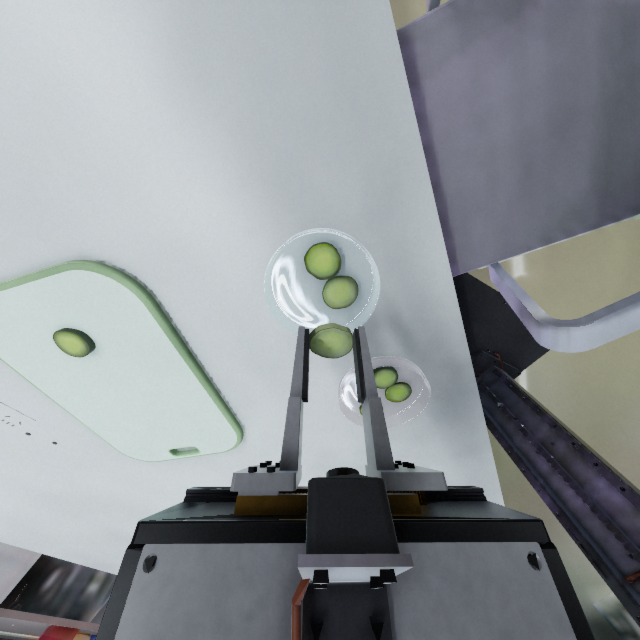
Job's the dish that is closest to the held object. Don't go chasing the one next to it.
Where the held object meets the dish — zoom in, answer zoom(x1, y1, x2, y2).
zoom(210, 200, 430, 420)
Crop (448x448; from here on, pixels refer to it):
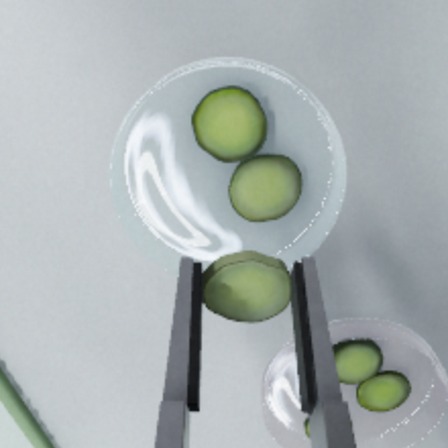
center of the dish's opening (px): (227, 189)
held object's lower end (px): (245, 282)
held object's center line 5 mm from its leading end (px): (245, 292)
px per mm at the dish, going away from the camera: 2.3
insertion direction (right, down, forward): [0.01, -0.48, 0.88]
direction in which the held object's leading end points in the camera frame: [-0.01, -0.62, 0.79]
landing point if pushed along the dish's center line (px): (241, 235)
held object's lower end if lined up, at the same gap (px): (227, 230)
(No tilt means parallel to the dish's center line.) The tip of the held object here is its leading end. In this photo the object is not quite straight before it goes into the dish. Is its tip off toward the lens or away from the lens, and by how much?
Toward the lens, 10°
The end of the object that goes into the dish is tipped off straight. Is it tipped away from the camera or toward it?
toward
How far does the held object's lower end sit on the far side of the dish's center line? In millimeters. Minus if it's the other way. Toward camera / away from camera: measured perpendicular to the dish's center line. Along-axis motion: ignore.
21.4
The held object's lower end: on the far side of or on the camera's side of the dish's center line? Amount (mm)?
far side, 21.4 mm
